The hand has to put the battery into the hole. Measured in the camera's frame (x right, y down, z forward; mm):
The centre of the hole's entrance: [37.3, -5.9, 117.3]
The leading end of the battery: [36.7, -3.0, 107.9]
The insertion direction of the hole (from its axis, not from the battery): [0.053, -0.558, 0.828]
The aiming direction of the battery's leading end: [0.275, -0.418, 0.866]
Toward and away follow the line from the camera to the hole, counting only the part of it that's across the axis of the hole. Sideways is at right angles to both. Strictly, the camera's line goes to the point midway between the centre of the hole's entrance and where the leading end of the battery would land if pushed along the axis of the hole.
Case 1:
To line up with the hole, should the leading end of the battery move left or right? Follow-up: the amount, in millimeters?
1.2 mm left

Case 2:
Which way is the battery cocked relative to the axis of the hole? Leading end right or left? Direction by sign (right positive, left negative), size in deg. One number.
8

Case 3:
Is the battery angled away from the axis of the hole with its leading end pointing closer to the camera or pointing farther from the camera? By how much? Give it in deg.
13° farther

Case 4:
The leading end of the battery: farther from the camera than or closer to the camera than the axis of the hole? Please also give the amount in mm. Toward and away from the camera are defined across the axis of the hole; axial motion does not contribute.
2.7 mm closer
